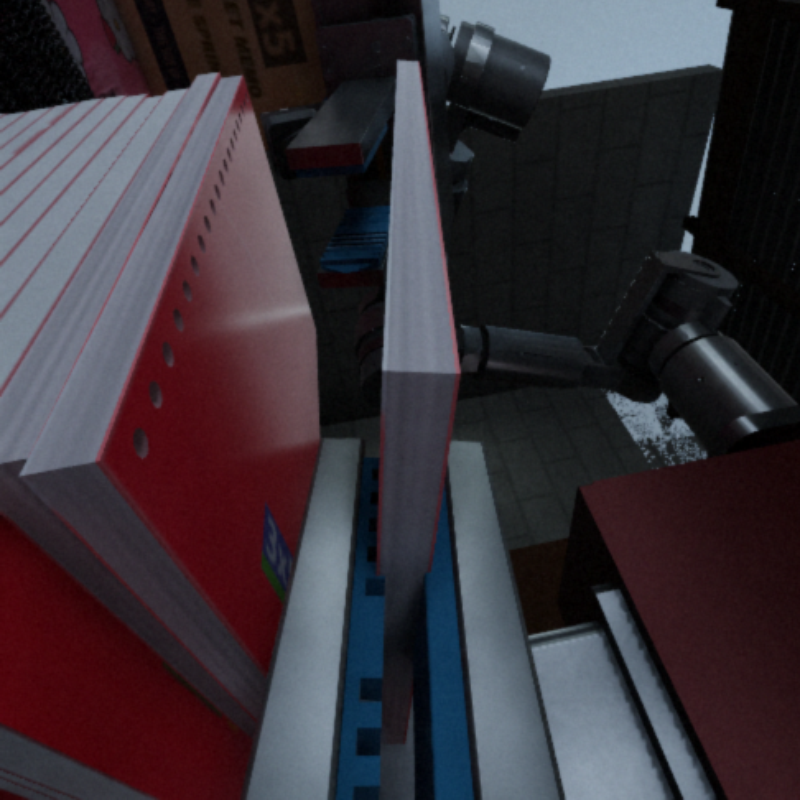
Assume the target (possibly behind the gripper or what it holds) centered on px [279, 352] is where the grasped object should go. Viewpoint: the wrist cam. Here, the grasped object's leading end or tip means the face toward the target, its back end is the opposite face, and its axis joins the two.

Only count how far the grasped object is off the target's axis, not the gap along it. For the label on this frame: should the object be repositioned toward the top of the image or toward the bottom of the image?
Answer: Bottom
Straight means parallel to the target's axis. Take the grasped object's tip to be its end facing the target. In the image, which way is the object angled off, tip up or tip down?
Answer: Tip up
